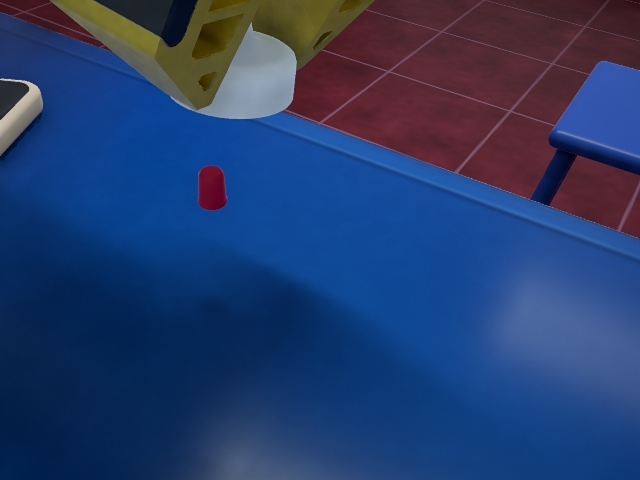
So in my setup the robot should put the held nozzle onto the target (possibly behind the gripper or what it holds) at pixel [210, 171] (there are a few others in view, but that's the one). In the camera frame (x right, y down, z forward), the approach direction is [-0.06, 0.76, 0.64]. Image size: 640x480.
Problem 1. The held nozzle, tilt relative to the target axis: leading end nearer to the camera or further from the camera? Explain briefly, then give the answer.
If it were straight, the held nozzle would be seen about 62° from end-on
It's seen about 66° from end-on
Its tail end leans 66 - 62 = 4° further from the camera, so its leading end points nearer to the camera
=> Nearer

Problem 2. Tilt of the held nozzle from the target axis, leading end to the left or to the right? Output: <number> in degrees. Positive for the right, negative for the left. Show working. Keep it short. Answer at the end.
Leading end at [230, 91]
10 mm back along its center line: [232, 53]
If it were straight, that would be at [229, 54]
The difference has a component of 3.3 px to the right
At about 4.08 px/mm, that's 3.3 / 4.08 = 0.8 mm
Its tail end leans asin(0.8 / 10) = 5° that way, so its leading end points to the left
=> -5

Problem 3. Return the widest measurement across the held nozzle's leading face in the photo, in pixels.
127 px

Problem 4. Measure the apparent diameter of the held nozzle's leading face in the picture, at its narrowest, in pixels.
52 px

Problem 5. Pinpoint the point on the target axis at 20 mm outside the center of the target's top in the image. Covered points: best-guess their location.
[207, 107]

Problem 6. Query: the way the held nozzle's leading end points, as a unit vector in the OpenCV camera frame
[-0.13, 0.81, 0.58]

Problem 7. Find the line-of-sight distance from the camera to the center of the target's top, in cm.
19.0 cm

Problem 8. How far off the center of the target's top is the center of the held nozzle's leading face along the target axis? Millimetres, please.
25.1 mm

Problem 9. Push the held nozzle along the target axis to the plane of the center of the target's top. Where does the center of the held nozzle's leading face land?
[233, 172]
